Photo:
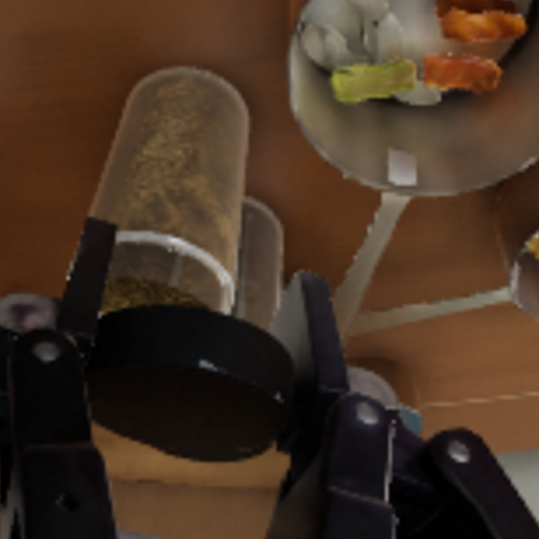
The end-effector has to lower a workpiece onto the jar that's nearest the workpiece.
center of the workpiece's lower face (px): (186, 361)
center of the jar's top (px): (149, 295)
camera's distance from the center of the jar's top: 16.8 cm
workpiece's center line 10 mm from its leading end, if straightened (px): (180, 402)
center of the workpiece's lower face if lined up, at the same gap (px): (129, 388)
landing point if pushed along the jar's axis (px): (201, 262)
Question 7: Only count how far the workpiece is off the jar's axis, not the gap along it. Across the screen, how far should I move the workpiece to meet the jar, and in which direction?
11 mm to the left
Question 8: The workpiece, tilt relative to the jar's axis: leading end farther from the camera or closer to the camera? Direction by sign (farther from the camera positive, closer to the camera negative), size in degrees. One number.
-4
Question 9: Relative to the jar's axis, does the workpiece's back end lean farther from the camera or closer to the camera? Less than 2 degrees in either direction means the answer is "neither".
farther
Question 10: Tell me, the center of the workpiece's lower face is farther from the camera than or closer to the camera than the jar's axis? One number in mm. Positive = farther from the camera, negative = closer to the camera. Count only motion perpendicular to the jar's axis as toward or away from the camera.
-16
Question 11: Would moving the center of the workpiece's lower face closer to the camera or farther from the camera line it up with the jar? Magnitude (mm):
farther, 16 mm
